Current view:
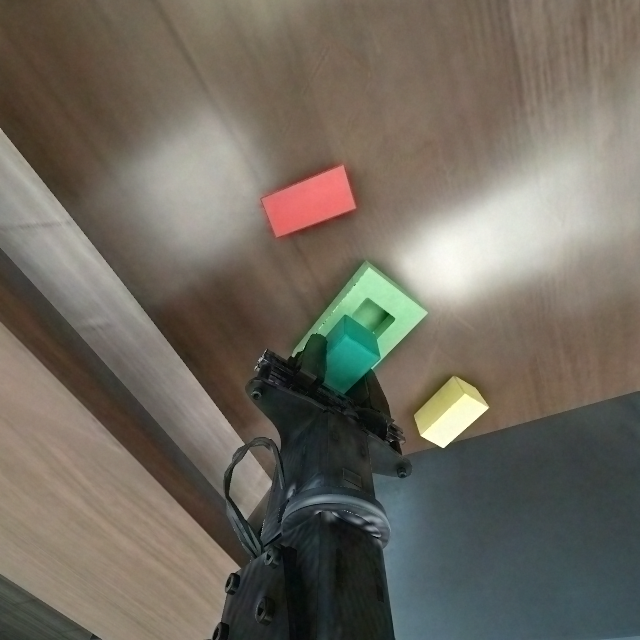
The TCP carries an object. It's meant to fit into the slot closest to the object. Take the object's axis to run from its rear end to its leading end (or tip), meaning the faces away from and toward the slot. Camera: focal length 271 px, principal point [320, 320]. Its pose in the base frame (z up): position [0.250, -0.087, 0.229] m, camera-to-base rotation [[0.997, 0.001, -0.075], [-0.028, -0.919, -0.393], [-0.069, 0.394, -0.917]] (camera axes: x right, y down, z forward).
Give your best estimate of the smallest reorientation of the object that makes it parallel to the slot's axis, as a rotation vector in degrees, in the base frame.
[-4, 0, 0]
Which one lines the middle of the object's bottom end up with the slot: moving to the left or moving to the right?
right
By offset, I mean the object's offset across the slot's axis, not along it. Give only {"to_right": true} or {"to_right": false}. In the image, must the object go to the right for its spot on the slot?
{"to_right": true}
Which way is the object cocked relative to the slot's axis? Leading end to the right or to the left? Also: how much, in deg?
right, 1°
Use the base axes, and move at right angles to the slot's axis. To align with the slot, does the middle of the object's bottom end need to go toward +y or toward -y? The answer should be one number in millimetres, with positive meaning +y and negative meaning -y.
+2.5
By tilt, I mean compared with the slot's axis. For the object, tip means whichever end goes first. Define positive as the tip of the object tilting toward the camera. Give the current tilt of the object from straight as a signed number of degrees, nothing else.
4
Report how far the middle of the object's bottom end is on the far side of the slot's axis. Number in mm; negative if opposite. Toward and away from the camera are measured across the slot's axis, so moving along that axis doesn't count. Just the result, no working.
+1.7
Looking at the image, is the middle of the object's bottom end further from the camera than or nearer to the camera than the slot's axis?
further
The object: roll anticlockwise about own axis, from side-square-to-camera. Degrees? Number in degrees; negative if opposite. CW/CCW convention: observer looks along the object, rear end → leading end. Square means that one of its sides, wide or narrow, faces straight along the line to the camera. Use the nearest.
-35
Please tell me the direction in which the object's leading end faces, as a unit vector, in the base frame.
[0.01, 0.08, -1.00]
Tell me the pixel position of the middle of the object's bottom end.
[335, 352]
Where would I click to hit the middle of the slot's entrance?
[356, 335]
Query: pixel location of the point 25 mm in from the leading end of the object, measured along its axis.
[334, 373]
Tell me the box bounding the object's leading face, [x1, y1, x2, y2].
[297, 312, 377, 385]
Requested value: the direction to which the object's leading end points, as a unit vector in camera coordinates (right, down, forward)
[0.07, -0.46, 0.88]
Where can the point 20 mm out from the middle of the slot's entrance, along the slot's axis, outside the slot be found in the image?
[358, 347]
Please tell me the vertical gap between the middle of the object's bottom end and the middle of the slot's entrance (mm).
22.7 mm
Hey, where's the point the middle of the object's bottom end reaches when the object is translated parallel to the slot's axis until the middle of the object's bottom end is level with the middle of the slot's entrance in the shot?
[336, 338]
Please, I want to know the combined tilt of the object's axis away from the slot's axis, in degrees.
4°
